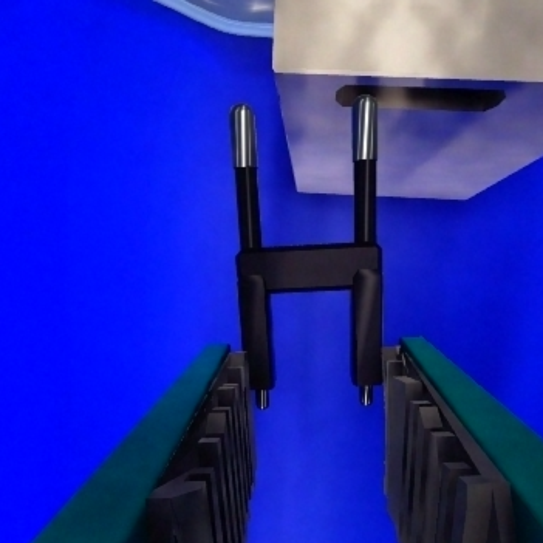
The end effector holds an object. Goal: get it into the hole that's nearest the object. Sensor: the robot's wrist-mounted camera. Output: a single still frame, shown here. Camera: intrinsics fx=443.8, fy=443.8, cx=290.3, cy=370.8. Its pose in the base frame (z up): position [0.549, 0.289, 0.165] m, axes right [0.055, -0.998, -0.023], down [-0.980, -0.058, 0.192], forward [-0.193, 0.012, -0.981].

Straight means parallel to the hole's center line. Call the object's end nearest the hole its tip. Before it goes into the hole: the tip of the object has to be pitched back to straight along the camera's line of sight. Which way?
Away from the lens
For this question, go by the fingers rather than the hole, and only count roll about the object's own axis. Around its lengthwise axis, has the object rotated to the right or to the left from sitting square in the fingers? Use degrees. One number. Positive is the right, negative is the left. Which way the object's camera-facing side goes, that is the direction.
-1
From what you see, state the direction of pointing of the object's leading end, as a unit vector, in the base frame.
[0.99, 0.10, 0.09]
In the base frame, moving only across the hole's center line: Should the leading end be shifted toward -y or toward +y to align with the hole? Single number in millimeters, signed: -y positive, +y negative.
19.2
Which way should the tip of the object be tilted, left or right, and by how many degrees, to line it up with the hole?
Right, 5 degrees
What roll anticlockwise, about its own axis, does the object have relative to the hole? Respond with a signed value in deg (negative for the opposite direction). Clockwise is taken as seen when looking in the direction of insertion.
-1
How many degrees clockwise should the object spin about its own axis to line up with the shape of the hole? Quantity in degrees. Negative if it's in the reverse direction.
-1
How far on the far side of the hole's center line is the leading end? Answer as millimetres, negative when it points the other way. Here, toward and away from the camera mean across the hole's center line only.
-10.8
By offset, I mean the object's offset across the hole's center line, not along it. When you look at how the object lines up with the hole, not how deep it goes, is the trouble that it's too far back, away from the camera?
No
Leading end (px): (302, 100)
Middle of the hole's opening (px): (417, 98)
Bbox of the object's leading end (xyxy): [227, 91, 376, 107]
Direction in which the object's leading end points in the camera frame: [-0.05, -0.96, -0.27]
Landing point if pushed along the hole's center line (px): (304, 68)
